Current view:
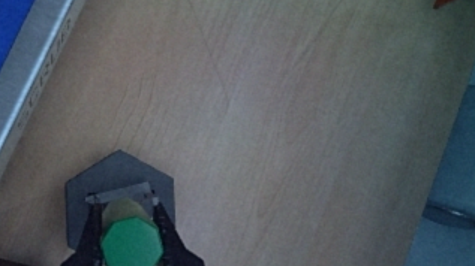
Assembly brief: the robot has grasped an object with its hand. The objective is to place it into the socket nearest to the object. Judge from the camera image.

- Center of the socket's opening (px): (122, 212)
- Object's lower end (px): (120, 207)
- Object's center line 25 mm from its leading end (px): (122, 212)
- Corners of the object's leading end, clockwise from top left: (83, 196), (148, 180), (157, 218), (93, 234)
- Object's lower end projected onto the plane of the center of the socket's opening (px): (119, 206)
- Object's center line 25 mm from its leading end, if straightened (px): (128, 210)

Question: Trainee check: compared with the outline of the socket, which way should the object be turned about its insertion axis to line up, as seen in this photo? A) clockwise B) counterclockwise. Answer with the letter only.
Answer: A

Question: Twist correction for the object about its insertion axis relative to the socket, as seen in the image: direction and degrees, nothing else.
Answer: clockwise 12°

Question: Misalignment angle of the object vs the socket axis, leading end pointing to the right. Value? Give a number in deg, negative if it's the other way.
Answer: 7

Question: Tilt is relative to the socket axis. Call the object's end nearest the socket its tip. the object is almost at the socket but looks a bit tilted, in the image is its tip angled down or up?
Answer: its tip is angled up.

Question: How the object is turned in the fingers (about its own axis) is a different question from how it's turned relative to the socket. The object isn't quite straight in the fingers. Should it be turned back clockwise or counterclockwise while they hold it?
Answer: It should be turned back clockwise, 13 degrees.
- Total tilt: 8°
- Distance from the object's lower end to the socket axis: 4 mm
